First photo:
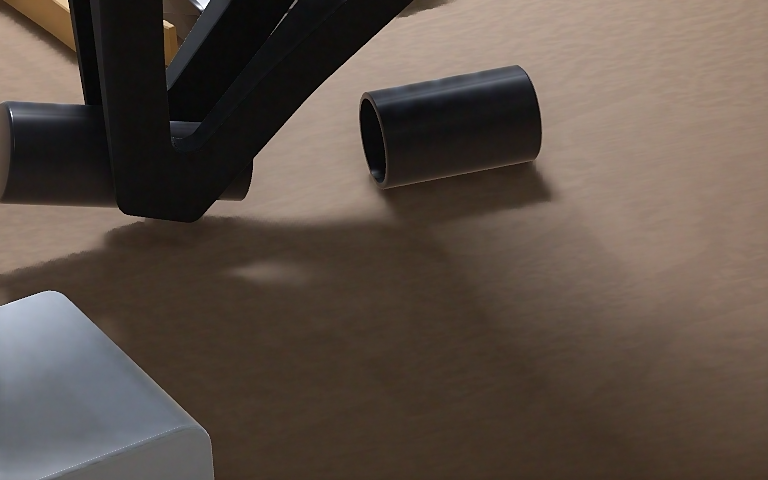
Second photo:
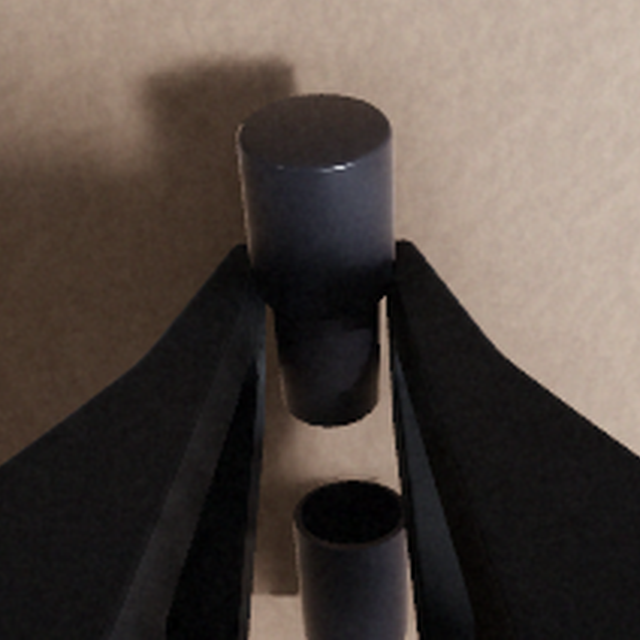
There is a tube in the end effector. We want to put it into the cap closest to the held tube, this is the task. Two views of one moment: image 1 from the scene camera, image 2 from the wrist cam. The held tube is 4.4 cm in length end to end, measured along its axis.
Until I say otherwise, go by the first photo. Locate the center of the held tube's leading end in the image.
(241, 162)

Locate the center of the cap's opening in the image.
(372, 140)

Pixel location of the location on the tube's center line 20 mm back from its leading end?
(131, 157)

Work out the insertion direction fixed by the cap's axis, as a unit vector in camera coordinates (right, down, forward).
[0.95, -0.19, 0.24]

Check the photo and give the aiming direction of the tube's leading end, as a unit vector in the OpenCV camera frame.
[0.93, 0.03, 0.36]

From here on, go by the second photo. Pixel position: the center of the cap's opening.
(351, 512)

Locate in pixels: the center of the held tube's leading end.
(331, 392)

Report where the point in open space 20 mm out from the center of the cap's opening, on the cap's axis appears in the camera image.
(347, 412)

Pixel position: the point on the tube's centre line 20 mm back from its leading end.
(324, 287)

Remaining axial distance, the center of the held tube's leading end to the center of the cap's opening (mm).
24.9 mm

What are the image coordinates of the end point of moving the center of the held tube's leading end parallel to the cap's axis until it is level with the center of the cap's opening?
(337, 519)

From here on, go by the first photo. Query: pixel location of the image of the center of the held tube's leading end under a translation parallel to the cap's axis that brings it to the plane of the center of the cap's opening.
(375, 137)

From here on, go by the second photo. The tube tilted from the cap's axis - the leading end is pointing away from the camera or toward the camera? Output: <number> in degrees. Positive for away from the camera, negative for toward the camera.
14.5

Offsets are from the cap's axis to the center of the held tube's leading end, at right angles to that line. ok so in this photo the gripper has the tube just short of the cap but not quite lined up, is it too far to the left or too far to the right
too far to the left

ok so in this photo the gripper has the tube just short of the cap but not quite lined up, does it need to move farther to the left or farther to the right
farther to the right

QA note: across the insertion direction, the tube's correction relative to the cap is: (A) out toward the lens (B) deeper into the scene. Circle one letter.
B

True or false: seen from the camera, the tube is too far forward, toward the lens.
True

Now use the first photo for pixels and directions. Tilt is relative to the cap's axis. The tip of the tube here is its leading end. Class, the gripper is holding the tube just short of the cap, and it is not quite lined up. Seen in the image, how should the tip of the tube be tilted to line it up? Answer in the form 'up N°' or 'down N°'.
up 12.4°
